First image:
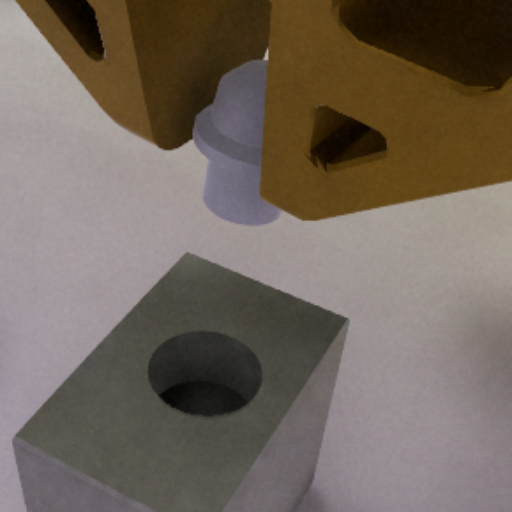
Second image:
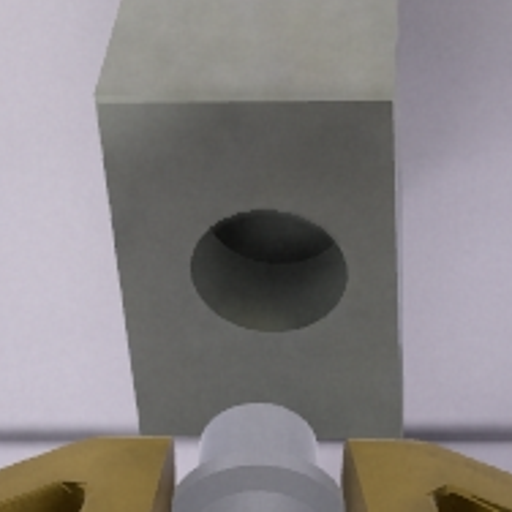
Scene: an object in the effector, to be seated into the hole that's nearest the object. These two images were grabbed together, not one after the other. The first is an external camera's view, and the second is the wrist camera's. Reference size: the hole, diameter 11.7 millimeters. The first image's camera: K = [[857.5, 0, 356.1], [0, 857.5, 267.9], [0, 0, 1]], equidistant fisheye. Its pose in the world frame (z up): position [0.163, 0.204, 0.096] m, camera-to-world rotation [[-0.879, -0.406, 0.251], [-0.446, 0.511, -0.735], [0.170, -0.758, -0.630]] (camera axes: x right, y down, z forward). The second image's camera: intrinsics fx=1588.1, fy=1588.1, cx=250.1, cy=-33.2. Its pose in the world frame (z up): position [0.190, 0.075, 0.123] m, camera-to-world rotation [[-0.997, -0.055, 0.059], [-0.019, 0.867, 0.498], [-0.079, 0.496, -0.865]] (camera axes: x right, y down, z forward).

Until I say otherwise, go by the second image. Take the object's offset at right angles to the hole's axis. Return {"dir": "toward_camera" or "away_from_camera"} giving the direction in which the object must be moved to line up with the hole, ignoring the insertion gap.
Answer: {"dir": "away_from_camera"}

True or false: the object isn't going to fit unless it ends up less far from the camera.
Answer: False

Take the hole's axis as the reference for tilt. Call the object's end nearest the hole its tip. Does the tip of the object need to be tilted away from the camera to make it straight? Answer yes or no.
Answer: no

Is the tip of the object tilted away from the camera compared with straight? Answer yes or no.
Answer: yes
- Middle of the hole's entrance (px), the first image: (205,371)
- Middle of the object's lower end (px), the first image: (243,200)
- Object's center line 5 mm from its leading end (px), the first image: (254,152)
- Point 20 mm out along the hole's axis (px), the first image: (217,214)
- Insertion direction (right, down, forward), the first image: [-0.17, 0.76, 0.63]
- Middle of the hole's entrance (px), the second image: (268,272)
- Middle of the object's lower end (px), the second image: (258,449)
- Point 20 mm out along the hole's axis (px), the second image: (247,481)
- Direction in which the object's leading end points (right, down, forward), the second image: [0.01, -0.44, 0.90]
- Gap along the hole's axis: 20.1 mm
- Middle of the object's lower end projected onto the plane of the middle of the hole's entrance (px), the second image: (278,241)
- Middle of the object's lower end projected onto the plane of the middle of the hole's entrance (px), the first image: (226,357)

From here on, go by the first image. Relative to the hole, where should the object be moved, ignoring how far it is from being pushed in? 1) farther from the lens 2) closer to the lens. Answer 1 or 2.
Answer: 2

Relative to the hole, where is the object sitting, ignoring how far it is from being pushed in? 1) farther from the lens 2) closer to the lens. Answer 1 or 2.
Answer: 1
